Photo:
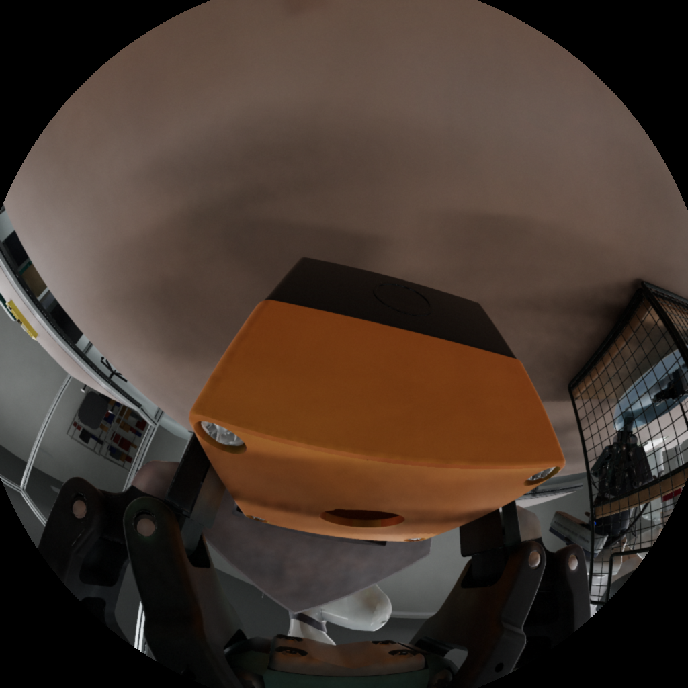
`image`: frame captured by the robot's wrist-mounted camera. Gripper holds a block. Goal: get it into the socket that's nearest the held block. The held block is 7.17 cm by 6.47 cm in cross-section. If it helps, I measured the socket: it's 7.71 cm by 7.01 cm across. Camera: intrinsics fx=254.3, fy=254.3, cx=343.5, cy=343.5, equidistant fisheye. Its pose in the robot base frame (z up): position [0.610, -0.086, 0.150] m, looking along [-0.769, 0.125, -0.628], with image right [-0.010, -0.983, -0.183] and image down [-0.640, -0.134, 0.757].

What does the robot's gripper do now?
Swing the block's tail end 16° toward the bottom of the picture, pivoting on its leading end. Move the block 1.9 mm toward the top of the picture and 2.4 mm nearer to the camera. Then guide it straight in.
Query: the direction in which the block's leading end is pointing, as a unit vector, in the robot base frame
[-0.96, 0.17, 0.22]
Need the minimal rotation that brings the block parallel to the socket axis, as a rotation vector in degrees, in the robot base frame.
[-4, -12, -10]
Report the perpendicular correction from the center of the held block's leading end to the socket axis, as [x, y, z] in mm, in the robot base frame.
[1.1, 2.9, -0.2]
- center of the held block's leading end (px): (344, 467)
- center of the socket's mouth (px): (327, 469)
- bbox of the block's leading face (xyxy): [247, 397, 418, 541]
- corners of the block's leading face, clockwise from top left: (284, 397), (412, 422), (418, 541), (247, 518)
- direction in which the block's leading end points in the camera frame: [-0.20, 0.76, 0.62]
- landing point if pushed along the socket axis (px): (333, 471)
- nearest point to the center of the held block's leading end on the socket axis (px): (337, 465)
